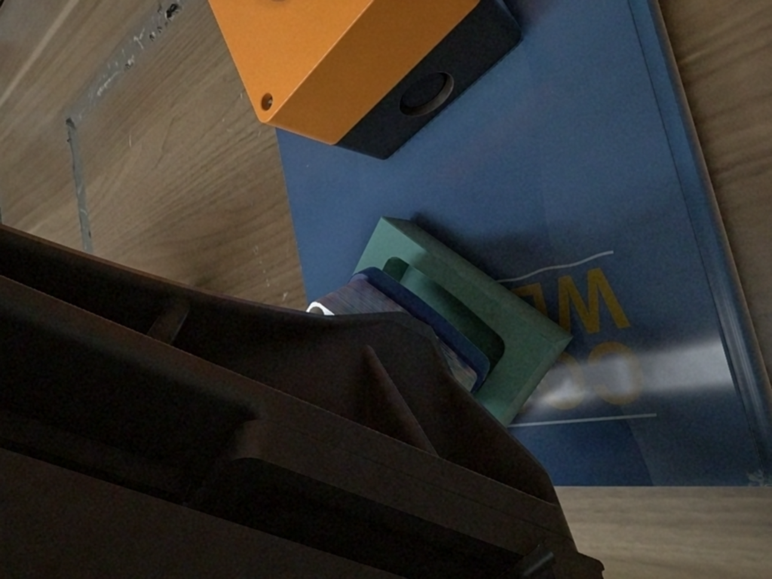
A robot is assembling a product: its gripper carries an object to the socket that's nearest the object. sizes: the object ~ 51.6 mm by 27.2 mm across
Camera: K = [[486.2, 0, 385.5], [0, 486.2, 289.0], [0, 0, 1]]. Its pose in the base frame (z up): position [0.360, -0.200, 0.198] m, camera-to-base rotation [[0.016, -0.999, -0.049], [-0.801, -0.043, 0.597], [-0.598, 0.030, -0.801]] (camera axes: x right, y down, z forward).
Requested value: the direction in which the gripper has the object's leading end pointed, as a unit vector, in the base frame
[0.20, 0.23, -0.95]
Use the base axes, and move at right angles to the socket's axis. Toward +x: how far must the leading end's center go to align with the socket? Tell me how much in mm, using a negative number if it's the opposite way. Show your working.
Move toward the bottom of the picture ≈ -2.2 mm, along [-0.97, -0.24, 0.00]
Move away from the viewer ≈ 0.1 mm, along [-0.24, 0.97, 0.00]
x: -2.2 × -0.97 + 0.1 × -0.24 = 2.1 mm
Answer: +2.1
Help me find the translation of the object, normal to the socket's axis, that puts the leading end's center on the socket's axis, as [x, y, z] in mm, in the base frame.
[2.1, 0.6, 0.0]
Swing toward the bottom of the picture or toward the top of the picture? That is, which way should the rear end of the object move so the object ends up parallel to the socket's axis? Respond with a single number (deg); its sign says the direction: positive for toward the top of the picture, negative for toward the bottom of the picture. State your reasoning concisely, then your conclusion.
Leading end at [412, 336]
10 mm back along its center line: [401, 346]
If it were straight, that would be at [394, 339]
The difference has a component of 8.0 px toward the bottom of the picture
At about 3.17 px/mm, that's 8.0 / 3.17 = 2.5 mm
Its rear end leans asin(2.5 / 10) = 14° that way, so its leading end points toward the top of the picture
Answer: +14
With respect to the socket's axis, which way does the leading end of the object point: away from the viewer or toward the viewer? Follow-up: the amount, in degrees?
11° away
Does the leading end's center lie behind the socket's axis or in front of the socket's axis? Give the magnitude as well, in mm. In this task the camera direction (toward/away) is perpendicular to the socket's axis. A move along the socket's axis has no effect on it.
0.1 mm in front
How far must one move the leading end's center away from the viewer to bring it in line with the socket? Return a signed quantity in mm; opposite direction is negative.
+0.1
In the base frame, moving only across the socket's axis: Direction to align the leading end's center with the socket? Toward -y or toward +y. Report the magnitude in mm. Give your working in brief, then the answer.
Move toward the bottom of the picture ≈ -2.2 mm, along [-0.97, -0.24, 0.00]
Move away from the viewer ≈ 0.1 mm, along [-0.24, 0.97, 0.00]
y: -2.2 × -0.24 + 0.1 × 0.97 = 0.6 mm
Answer: 0.6 mm +y
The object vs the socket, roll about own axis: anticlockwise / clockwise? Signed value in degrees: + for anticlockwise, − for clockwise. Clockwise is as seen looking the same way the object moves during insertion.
-8
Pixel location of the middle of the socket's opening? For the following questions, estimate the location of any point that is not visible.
[426, 327]
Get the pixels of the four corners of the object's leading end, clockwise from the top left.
[374, 258], [497, 359], [448, 412], [336, 316]
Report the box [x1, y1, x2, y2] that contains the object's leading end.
[336, 258, 497, 412]
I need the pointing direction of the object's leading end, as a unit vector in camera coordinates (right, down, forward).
[0.38, -0.24, 0.89]
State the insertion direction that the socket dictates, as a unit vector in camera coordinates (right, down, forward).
[0.60, -0.03, 0.80]
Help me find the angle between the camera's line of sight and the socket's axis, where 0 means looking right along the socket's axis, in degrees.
33
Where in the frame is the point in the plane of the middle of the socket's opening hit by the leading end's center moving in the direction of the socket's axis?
[428, 333]
